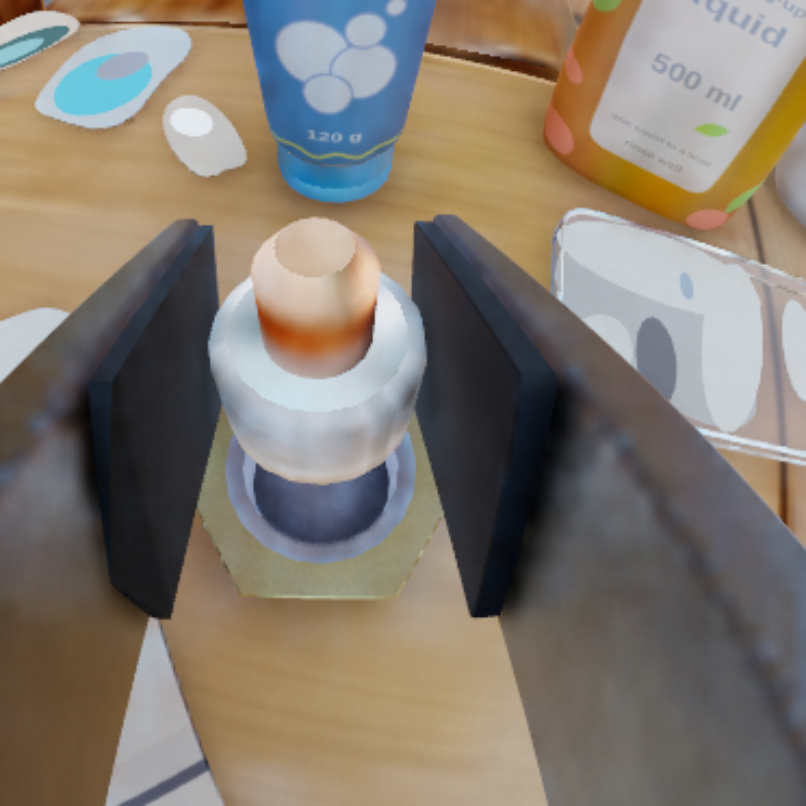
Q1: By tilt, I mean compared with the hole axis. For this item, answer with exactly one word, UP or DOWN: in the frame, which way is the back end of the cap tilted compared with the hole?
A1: UP
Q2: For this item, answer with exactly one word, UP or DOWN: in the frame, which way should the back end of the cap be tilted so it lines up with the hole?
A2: DOWN
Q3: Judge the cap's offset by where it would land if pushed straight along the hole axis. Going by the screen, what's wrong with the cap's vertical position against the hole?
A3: It's high
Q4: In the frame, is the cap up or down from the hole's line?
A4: It's up from the line in the frame.
